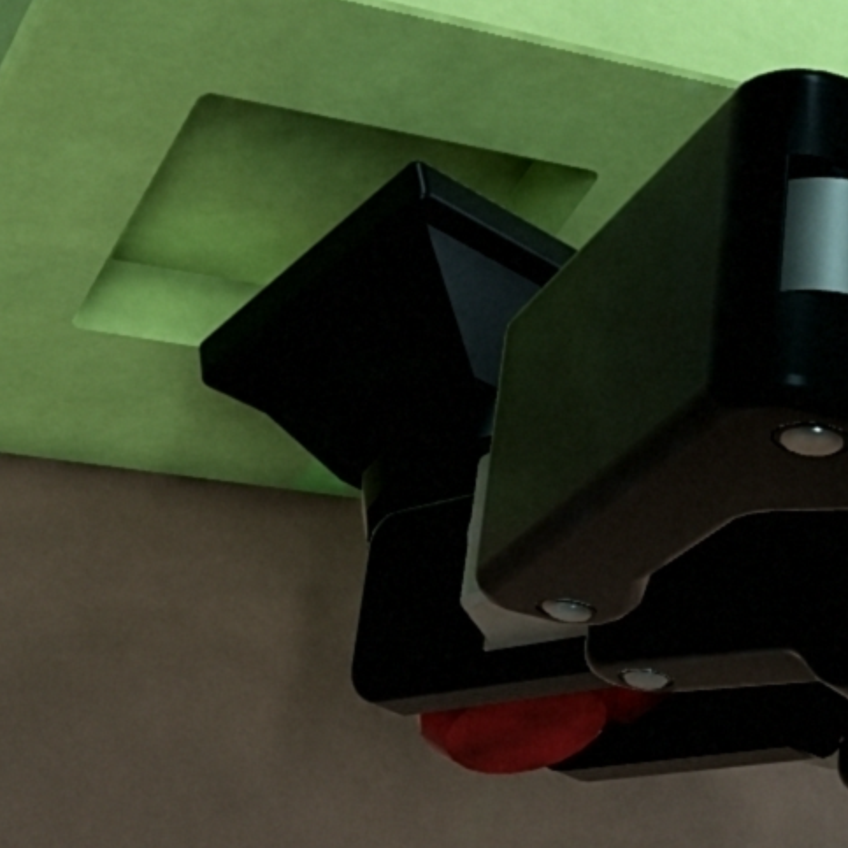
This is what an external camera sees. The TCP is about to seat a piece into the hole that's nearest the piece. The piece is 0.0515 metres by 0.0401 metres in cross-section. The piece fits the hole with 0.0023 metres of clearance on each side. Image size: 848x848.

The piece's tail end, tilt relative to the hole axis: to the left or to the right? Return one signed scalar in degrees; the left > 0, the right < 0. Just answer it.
2
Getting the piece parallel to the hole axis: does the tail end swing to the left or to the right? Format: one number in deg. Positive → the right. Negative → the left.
2
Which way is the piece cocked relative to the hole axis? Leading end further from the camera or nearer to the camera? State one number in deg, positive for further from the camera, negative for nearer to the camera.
3
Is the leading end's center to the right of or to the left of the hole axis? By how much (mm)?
right, 12.2 mm
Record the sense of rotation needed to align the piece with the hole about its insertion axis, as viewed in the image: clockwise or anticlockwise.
anticlockwise
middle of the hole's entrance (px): (333, 250)
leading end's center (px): (452, 329)
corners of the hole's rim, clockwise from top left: (201, 90), (602, 172), (445, 384), (68, 326)
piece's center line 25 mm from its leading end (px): (488, 487)
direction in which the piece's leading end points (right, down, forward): [-0.14, -0.72, 0.68]
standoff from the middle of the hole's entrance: 15.8 mm
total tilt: 3 degrees
